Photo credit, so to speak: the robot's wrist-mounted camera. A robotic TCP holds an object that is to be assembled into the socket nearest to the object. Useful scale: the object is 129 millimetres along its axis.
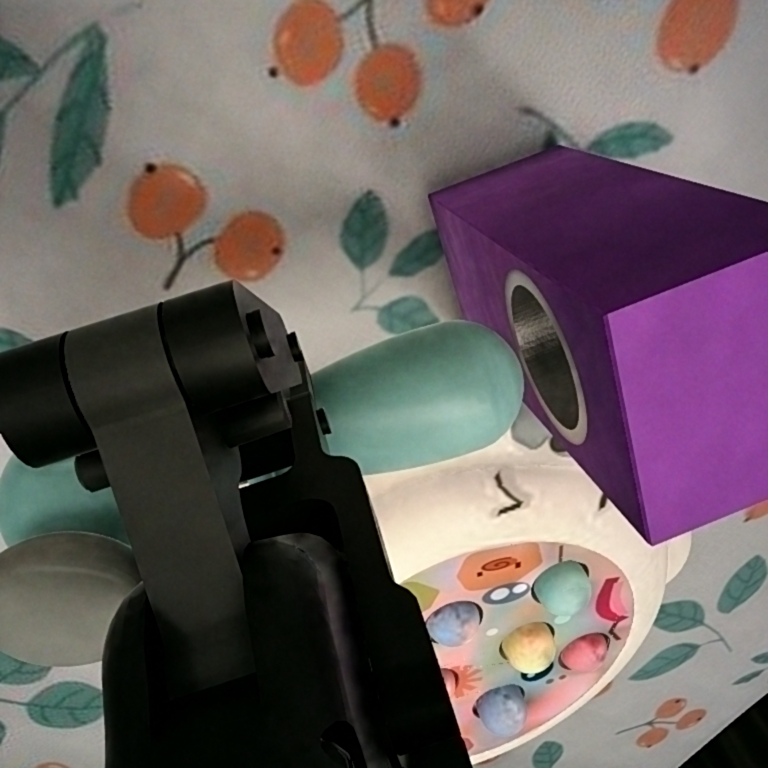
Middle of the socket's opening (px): (543,358)
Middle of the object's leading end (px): (519,368)
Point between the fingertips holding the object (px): (284,442)
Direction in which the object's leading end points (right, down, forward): [0.96, -0.29, 0.04]
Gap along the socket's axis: 6.9 mm
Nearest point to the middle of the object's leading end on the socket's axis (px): (517,368)
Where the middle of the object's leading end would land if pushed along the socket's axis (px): (545,358)
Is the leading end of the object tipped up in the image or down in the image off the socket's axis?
Down
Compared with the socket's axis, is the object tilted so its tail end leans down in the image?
No
